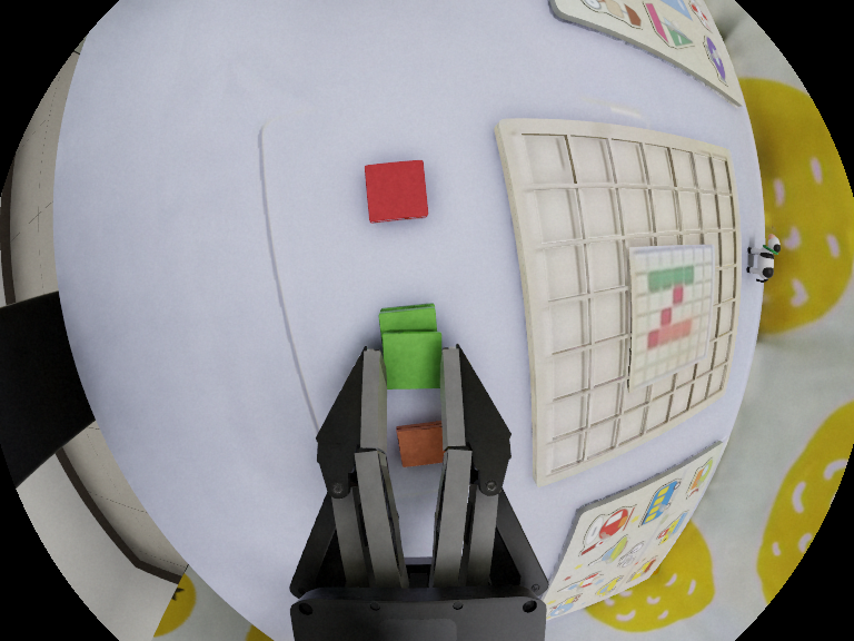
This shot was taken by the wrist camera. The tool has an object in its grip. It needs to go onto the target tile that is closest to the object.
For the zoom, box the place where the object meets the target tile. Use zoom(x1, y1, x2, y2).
zoom(310, 260, 490, 440)
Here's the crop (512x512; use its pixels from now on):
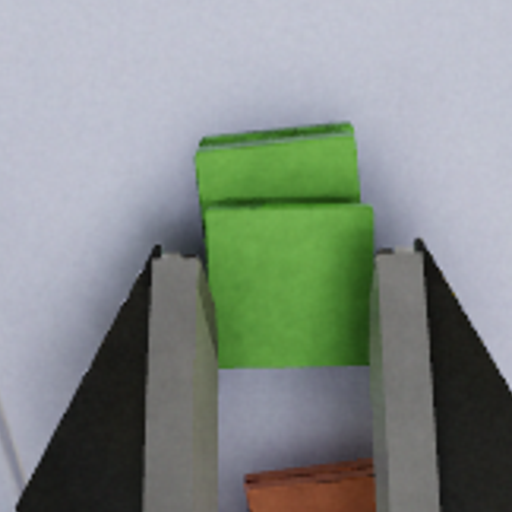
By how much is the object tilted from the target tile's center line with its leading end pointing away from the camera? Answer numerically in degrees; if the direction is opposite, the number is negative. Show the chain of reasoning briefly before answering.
If it were straight, the object would be seen about 21° from end-on
It's seen about 16° from end-on
Its rear end leans 21 - 16 = 5° toward the camera, so its leading end points away from the camera
=> 5
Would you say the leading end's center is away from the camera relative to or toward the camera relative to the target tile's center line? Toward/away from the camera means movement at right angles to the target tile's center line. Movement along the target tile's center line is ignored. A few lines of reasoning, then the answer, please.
Leading end at (291,284), target tile at (282,222)
Gap along the axis ≈ 5.5 mm
Pushed straight on, it lands at (289,272)
Its miss has a component of 50.4 px away from the camera
Scale that way ≈ 5.88 px/mm
Offset = 50.4 / 5.88 = 8.6 mm
=> away
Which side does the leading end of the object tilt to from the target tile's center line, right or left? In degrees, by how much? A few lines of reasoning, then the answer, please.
Leading end at (291,284)
10 mm back along its center line: (290,304)
If it were straight, that would be at (296,309)
The difference has a component of 4.5 px left
At about 6.84 px/mm, that's 4.5 / 6.84 = 0.7 mm
Its rear end leans asin(0.7 / 10) = 4° that way, so its leading end points right
=> right, 4 degrees
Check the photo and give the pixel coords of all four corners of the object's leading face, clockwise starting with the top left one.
(206,206), (372,202), (374,359), (215,362)
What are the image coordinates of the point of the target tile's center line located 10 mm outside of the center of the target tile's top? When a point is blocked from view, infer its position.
(285,242)
